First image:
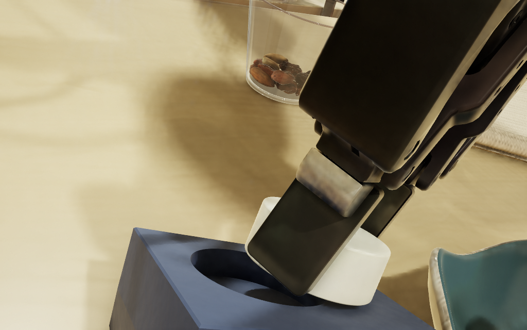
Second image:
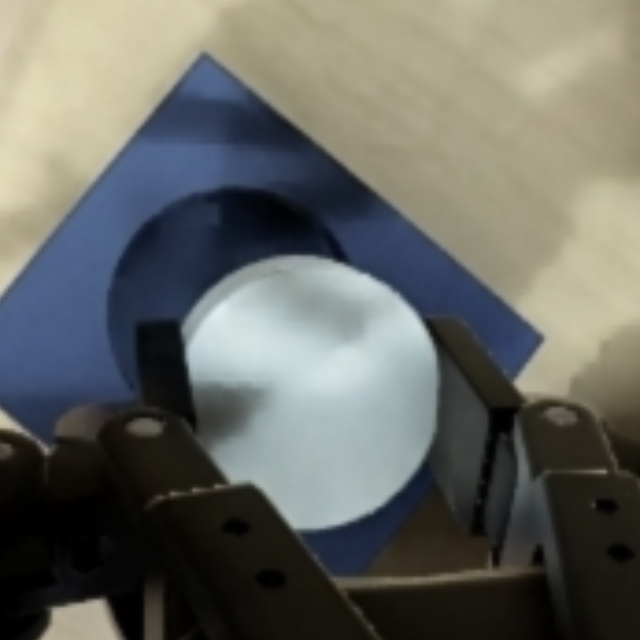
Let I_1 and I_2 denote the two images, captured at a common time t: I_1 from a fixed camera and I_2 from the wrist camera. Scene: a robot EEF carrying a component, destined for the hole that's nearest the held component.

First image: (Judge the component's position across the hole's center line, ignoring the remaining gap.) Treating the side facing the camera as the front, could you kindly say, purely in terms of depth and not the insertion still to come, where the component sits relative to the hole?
Behind it
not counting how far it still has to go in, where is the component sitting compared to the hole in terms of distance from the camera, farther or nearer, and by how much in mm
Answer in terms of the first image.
farther, 6 mm
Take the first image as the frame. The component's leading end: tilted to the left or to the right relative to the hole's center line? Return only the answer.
Left
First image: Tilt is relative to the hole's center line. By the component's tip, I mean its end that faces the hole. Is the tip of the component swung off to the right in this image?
No.
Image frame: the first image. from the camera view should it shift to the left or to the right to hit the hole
to the left
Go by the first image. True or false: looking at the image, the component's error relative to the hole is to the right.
True
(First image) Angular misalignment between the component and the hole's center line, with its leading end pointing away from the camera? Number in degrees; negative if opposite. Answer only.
+1
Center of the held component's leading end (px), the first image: [307, 270]
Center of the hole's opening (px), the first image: [259, 274]
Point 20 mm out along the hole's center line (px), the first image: [277, 215]
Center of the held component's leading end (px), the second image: [294, 381]
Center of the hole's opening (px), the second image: [234, 313]
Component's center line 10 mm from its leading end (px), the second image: [304, 393]
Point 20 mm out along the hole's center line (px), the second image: [248, 318]
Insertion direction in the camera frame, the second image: [-0.03, 0.08, 1.00]
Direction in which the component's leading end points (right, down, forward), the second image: [-0.03, -0.02, 1.00]
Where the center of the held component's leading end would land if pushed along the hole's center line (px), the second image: [290, 378]
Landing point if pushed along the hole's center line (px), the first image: [303, 283]
